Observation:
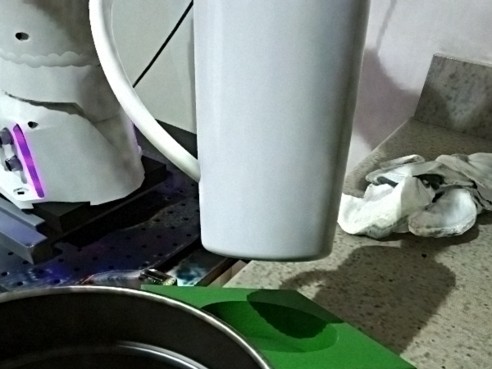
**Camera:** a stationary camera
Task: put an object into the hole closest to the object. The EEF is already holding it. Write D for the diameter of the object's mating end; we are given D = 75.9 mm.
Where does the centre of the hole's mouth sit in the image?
(267, 322)

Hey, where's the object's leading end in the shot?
(266, 251)

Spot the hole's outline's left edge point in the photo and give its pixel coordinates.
(194, 312)

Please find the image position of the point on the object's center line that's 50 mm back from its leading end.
(272, 155)

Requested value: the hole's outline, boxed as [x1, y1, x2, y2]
[195, 300, 338, 352]

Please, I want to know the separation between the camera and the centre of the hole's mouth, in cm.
23.8 cm

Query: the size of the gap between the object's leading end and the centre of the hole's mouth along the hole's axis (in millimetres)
37 mm

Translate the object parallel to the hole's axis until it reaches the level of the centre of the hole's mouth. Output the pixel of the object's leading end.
(257, 314)

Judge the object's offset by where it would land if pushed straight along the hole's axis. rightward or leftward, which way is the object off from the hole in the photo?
leftward

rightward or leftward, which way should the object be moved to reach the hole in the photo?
rightward

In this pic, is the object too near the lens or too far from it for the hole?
Too far

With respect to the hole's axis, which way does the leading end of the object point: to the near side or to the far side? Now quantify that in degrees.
near side, 1 degree

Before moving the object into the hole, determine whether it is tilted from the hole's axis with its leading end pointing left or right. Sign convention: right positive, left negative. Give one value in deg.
4

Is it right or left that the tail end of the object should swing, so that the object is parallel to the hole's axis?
right
